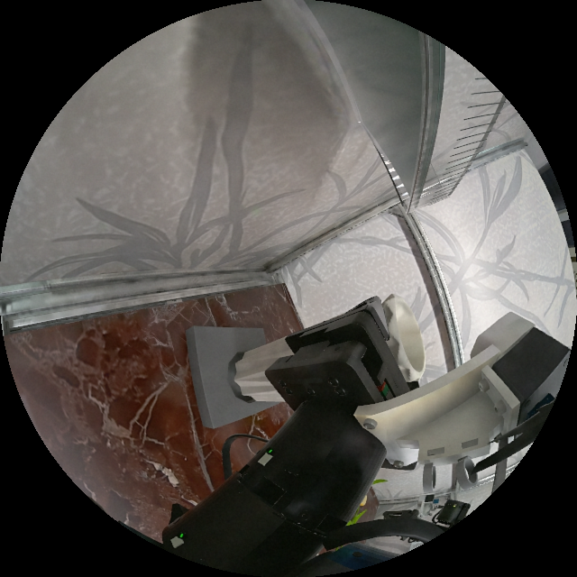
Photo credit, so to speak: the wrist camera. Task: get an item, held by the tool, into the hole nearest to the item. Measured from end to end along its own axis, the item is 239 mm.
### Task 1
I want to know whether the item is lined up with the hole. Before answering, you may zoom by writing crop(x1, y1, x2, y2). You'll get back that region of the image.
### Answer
crop(200, 290, 460, 550)
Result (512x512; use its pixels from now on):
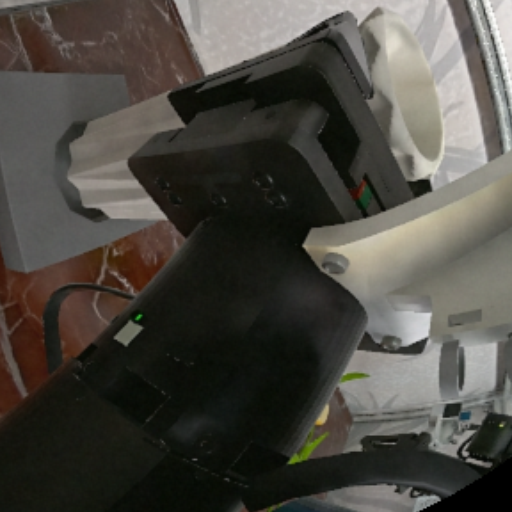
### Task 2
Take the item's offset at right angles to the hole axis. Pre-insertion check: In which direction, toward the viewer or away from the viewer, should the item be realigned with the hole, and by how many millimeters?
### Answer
Toward the viewer, 3.7 mm
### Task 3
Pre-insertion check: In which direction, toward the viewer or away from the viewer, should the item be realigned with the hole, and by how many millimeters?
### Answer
Toward the viewer, 3.7 mm
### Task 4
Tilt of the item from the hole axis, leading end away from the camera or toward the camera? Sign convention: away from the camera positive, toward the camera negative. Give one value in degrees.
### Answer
15
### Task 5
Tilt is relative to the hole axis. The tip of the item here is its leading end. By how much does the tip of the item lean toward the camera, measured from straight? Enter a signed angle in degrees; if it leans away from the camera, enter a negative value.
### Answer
-15°
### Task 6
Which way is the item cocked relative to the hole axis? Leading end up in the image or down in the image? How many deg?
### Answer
0 degrees
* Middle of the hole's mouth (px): [96, 170]
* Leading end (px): [111, 167]
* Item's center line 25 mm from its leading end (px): [128, 165]
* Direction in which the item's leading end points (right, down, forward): [-0.61, 0.42, 0.67]
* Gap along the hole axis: 14.4 mm
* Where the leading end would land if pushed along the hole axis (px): [100, 169]
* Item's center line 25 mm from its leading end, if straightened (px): [134, 163]
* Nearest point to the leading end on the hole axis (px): [108, 168]
